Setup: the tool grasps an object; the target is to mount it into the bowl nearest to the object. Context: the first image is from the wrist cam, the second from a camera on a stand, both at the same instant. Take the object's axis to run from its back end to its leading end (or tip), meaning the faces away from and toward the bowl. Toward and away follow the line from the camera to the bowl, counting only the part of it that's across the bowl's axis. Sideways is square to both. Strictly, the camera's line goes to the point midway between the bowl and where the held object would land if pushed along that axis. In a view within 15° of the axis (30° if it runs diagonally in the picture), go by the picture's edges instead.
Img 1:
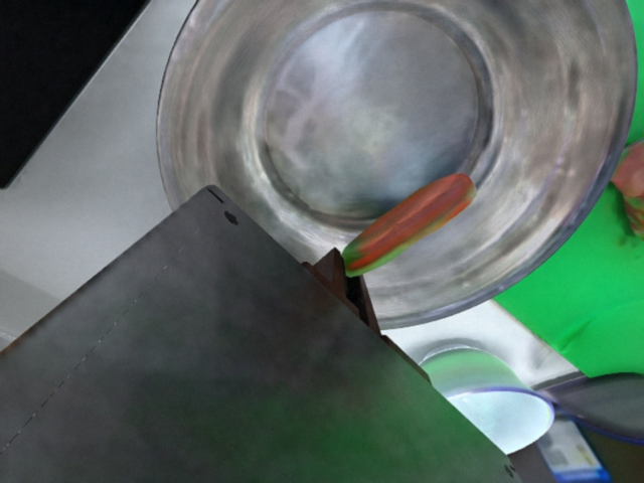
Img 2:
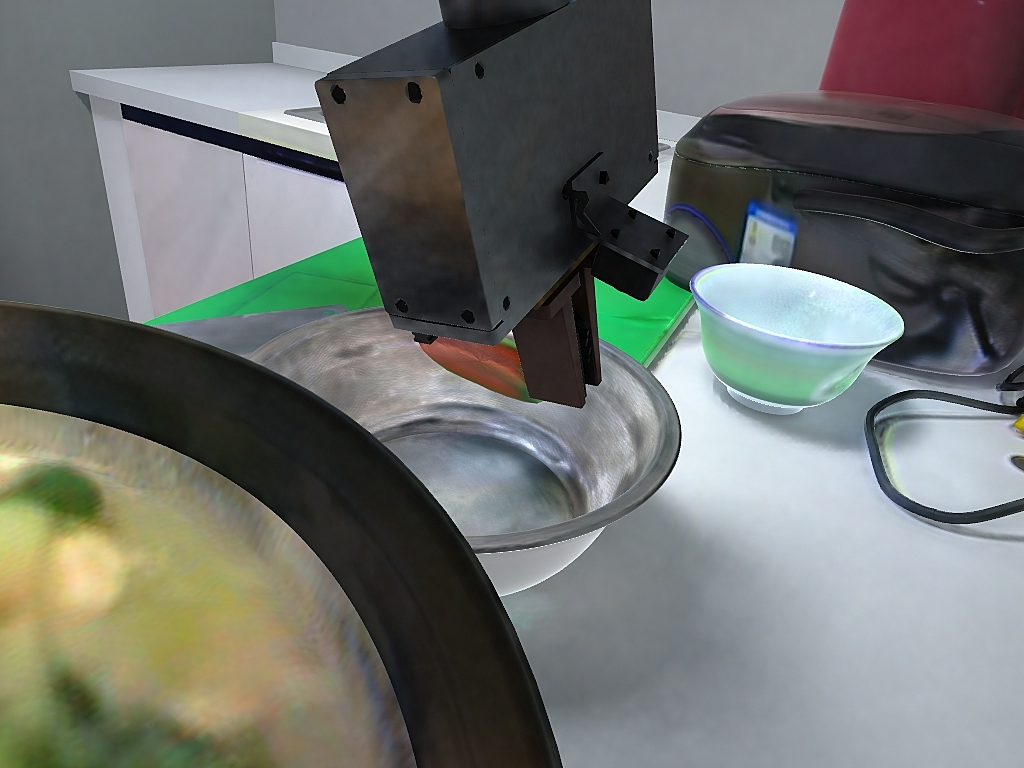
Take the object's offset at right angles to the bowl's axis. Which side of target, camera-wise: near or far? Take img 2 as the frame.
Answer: Far.
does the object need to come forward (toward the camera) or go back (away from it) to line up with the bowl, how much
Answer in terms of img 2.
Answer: forward, 5.1 mm
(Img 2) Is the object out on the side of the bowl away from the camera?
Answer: Yes
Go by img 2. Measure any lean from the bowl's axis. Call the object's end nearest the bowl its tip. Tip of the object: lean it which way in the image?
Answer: Right
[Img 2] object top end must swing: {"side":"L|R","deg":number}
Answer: {"side":"L","deg":6}
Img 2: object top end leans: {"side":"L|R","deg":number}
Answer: {"side":"R","deg":6}
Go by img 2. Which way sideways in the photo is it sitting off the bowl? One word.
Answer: right
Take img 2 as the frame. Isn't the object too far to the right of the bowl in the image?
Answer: Yes
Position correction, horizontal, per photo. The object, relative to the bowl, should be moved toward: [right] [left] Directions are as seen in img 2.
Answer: Left
